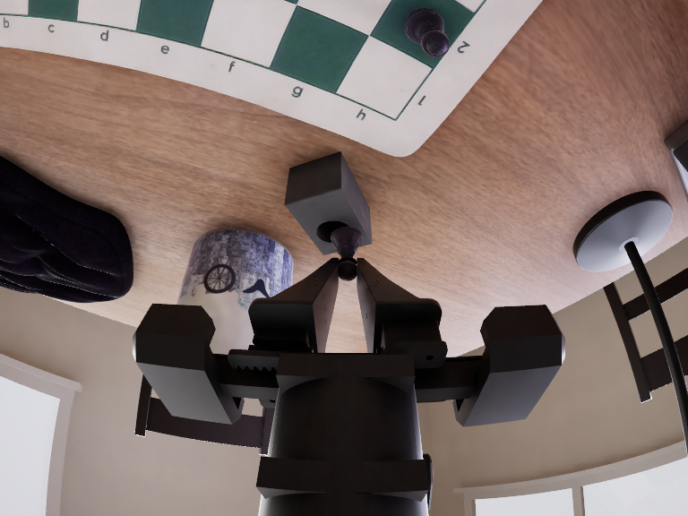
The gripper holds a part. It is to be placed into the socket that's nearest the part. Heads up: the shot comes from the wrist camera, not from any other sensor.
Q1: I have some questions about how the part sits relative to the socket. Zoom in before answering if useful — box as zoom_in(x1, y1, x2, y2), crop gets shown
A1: zoom_in(290, 190, 420, 320)
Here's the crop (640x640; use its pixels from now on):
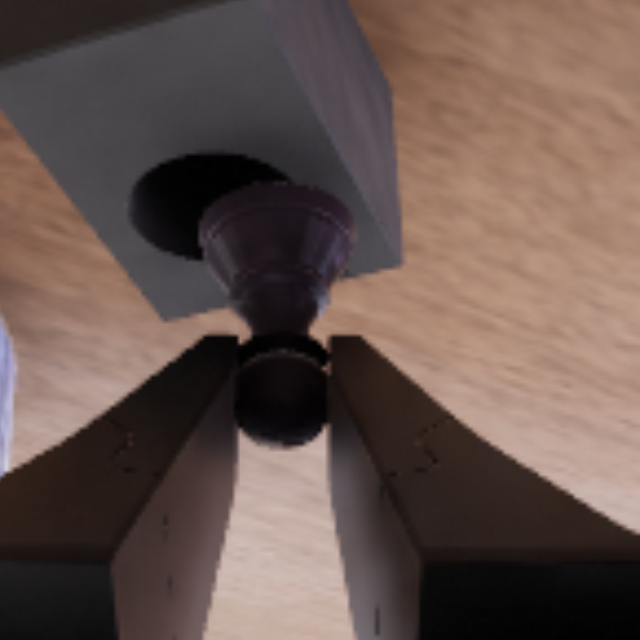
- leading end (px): [277, 230]
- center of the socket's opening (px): [214, 209]
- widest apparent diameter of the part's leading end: 157 px
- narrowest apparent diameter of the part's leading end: 97 px
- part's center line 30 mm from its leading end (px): [282, 430]
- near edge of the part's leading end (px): [278, 180]
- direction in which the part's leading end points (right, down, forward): [-0.02, -0.82, 0.57]
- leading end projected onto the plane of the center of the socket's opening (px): [276, 187]
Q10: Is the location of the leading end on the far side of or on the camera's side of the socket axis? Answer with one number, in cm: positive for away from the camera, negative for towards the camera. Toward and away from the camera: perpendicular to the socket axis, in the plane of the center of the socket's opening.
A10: -0.45
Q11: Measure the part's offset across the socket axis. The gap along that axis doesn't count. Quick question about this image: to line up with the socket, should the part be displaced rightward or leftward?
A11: It should be displaced leftward.
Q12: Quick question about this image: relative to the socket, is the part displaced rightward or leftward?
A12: It's displaced rightward.
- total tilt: 1°
